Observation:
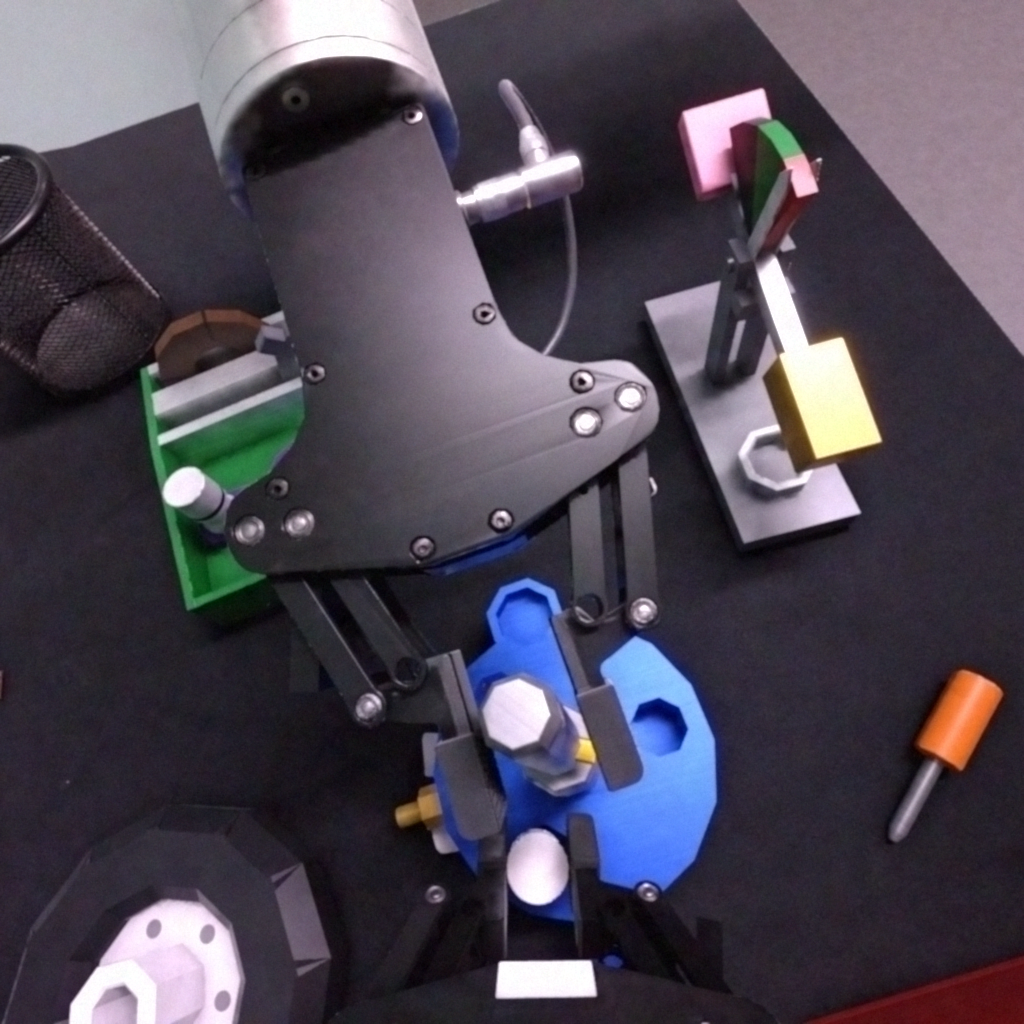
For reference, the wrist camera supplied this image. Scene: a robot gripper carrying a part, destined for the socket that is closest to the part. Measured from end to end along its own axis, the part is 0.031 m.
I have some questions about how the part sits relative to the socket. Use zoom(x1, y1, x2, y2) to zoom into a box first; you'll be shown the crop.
zoom(460, 800, 600, 940)
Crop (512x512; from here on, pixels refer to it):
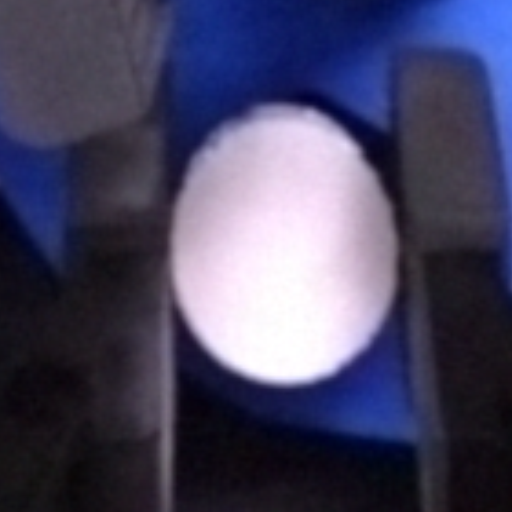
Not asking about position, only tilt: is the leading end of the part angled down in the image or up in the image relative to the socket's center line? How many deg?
0 deg
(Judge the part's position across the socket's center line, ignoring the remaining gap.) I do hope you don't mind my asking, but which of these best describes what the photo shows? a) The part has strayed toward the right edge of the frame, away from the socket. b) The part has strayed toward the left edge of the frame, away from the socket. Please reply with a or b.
b
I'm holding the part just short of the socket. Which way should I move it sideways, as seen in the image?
Right.
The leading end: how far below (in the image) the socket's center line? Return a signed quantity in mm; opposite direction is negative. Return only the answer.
0
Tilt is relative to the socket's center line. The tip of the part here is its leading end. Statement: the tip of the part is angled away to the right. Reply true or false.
false
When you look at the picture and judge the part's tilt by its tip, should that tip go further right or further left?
The tip should go further right.
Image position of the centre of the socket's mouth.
(306, 210)
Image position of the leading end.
(279, 216)
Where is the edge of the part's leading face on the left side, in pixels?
(180, 216)
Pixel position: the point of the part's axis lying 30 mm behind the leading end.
(283, 247)
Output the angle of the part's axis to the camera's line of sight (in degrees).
4 deg
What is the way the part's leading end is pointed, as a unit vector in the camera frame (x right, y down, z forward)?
[0.03, 0.42, 0.91]
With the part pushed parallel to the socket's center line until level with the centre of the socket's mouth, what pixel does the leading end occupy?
(283, 213)
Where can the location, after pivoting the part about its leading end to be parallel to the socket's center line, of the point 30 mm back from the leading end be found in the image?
(233, 249)
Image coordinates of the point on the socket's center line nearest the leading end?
(302, 212)
